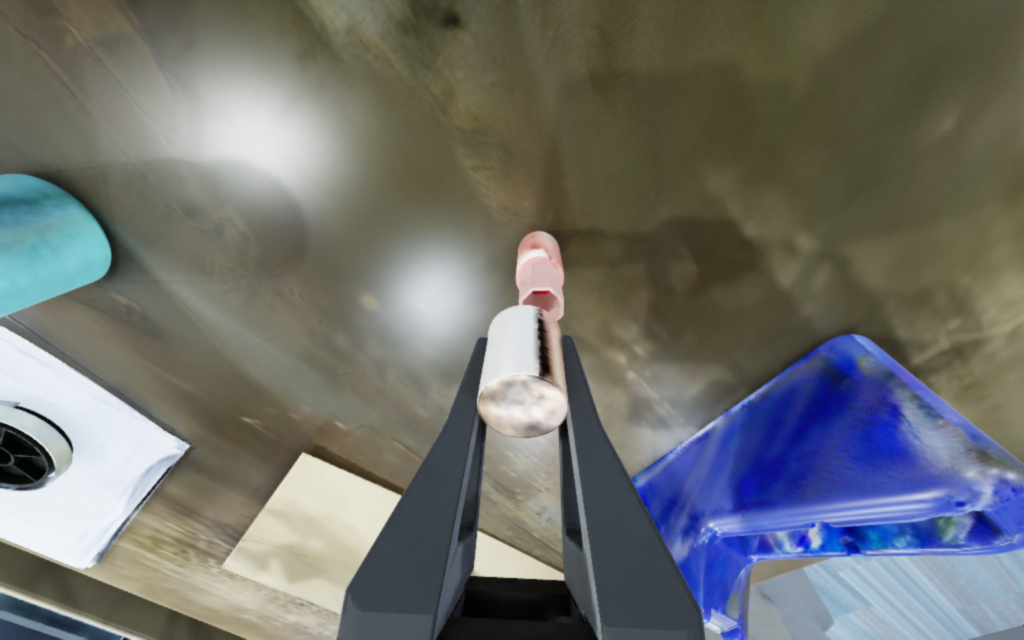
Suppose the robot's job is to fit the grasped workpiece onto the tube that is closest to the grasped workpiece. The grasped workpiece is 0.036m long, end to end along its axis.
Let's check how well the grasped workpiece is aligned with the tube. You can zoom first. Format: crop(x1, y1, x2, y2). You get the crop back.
crop(390, 220, 620, 450)
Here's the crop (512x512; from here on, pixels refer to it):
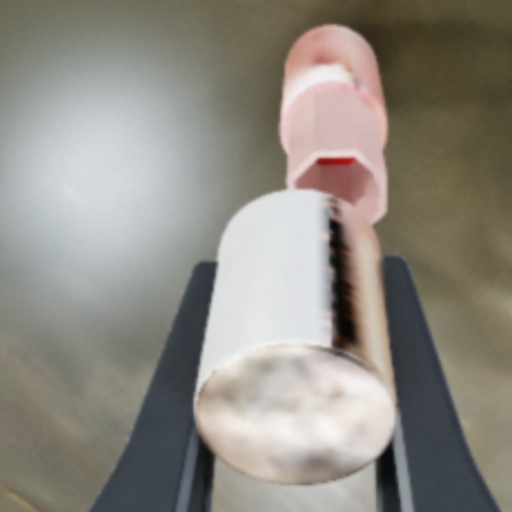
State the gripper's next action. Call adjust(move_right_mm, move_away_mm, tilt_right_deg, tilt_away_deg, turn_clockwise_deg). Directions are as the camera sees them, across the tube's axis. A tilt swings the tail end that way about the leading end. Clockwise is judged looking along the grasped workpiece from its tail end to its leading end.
adjust(6.6, 4.6, 0, -4, 0)
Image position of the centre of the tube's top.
(336, 195)
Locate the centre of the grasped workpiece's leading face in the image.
(299, 255)
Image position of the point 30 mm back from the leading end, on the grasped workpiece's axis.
(296, 388)
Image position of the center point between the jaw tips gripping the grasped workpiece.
(298, 271)
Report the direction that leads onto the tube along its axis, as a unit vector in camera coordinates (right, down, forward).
[0.05, -0.48, 0.87]
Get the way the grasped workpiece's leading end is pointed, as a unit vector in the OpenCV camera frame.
[0.04, -0.55, 0.83]
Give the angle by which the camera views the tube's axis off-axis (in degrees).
27°
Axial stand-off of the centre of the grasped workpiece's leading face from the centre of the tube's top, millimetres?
30.2 mm
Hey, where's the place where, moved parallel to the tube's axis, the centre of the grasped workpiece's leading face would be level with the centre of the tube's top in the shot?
(302, 175)
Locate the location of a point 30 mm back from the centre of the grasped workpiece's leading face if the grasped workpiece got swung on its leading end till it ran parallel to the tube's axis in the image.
(295, 374)
